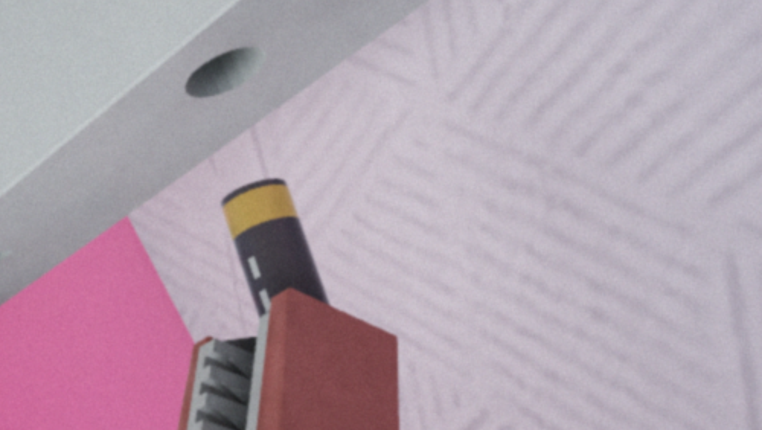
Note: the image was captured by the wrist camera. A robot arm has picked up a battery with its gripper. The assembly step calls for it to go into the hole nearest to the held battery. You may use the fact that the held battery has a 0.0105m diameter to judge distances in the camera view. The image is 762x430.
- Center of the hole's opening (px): (225, 73)
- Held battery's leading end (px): (253, 192)
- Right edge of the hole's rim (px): (266, 54)
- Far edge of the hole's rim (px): (232, 89)
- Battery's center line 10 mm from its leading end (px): (274, 254)
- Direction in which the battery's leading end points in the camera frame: [-0.33, -0.93, 0.16]
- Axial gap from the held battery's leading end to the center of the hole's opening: 19.7 mm
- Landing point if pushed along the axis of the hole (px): (198, 76)
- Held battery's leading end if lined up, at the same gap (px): (279, 186)
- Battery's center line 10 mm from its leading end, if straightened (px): (281, 253)

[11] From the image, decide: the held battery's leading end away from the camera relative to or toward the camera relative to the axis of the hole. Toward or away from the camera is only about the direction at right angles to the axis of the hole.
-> Toward

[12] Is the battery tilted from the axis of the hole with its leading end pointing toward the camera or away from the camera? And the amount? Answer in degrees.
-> Away, 4°
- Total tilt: 7°
